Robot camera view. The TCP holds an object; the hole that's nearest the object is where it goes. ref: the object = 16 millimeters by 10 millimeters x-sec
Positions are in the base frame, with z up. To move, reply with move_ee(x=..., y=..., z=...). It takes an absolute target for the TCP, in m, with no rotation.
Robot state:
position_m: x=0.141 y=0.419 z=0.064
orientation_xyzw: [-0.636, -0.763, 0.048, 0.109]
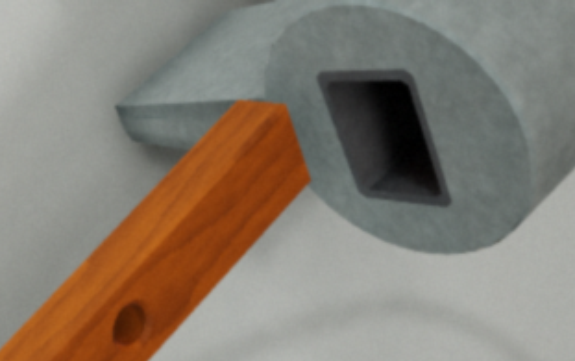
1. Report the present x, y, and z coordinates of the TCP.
x=0.141 y=0.419 z=0.064

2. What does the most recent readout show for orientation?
[-0.636, -0.763, 0.048, 0.109]

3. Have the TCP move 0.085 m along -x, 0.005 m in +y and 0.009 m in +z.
move_ee(x=0.056, y=0.424, z=0.073)
